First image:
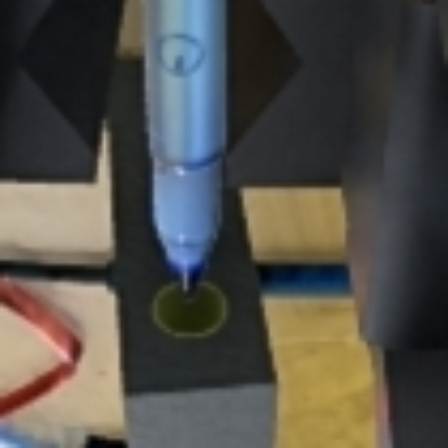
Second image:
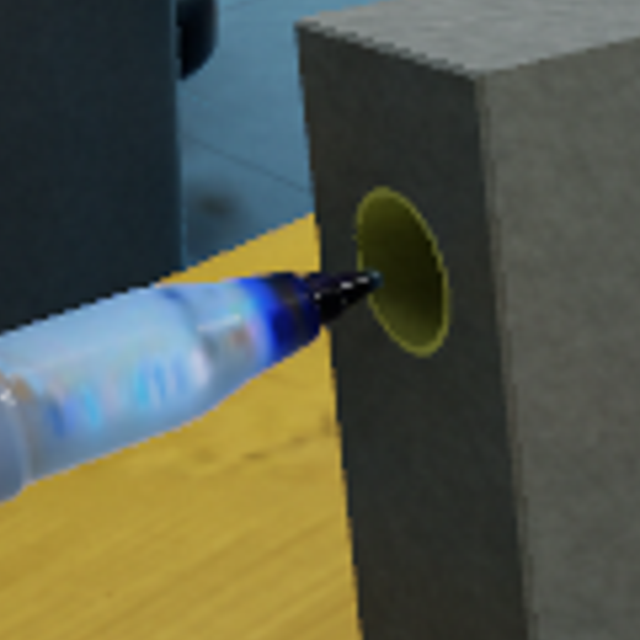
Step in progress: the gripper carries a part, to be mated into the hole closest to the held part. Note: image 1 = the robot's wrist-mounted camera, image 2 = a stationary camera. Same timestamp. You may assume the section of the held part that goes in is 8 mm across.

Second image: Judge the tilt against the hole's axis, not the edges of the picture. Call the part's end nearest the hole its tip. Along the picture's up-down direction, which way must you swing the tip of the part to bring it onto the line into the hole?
Downward
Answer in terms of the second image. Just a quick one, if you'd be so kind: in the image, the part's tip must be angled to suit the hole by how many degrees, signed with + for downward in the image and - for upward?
+5°
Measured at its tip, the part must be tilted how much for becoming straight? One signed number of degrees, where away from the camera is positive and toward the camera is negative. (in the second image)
+3°
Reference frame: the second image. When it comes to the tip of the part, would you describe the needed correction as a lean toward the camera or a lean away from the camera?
Away
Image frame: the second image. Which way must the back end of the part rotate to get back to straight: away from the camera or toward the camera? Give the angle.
Toward the camera, 3°
